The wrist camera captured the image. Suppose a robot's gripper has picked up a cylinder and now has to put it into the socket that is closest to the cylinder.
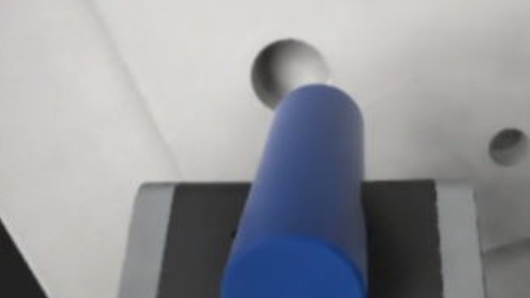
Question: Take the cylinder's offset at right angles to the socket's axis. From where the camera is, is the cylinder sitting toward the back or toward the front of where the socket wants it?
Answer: front

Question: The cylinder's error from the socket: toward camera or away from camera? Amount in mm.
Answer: Toward camera, 2.7 mm.

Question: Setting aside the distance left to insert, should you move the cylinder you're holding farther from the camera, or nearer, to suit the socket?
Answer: Farther

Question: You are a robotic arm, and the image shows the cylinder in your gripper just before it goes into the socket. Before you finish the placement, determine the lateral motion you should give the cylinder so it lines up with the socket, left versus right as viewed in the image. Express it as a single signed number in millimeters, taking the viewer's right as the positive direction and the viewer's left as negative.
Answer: -7.0 mm
